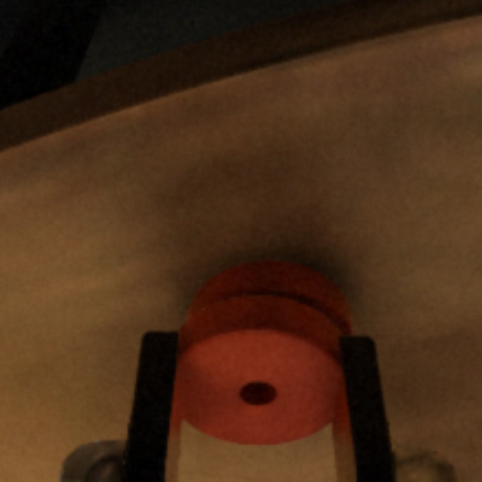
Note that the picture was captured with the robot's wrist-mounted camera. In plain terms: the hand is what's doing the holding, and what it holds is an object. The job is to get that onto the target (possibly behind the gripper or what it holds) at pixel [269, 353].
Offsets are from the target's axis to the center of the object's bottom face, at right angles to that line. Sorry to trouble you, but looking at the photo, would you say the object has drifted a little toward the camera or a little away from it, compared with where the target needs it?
toward

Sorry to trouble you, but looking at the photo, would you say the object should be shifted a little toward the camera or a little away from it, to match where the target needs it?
away

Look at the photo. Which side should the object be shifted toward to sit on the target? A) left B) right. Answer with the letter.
B

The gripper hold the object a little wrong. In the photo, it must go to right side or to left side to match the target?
Right side

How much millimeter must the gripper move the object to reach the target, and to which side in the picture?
2.2 mm to the right
